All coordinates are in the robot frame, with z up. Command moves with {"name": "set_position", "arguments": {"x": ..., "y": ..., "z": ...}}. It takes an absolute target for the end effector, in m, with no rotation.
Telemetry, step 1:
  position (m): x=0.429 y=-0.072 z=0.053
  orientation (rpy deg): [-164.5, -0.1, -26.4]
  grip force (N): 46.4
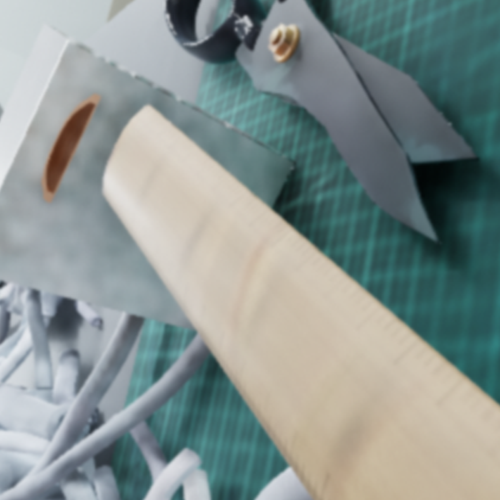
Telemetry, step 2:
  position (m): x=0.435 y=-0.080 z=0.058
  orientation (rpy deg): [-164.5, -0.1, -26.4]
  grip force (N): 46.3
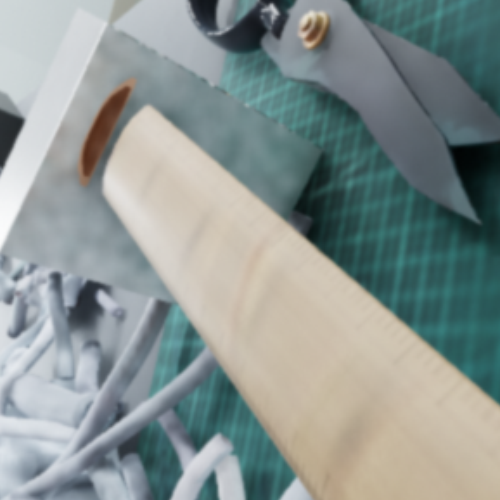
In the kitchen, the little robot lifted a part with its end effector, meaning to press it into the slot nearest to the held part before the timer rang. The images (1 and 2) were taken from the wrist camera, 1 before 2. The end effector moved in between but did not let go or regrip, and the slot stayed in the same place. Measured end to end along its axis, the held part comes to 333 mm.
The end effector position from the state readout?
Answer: x=0.435 y=-0.080 z=0.058
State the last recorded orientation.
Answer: [-164.5, -0.1, -26.4]
